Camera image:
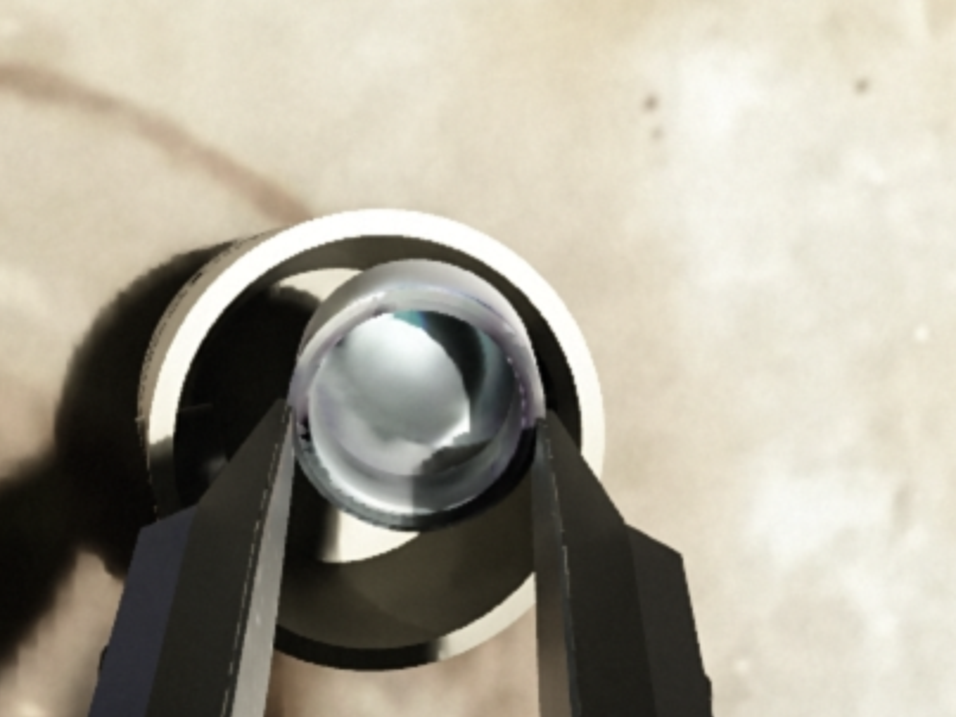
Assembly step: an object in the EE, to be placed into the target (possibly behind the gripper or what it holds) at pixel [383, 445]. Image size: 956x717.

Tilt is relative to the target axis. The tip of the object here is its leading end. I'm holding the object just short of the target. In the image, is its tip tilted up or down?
Up
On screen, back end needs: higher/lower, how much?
Higher, 13°
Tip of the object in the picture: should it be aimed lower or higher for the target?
lower
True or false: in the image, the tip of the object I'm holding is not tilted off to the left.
True
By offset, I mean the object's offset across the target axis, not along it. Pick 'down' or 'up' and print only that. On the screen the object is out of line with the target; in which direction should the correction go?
down
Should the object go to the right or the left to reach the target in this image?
The left
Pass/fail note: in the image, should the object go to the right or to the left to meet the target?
To the left
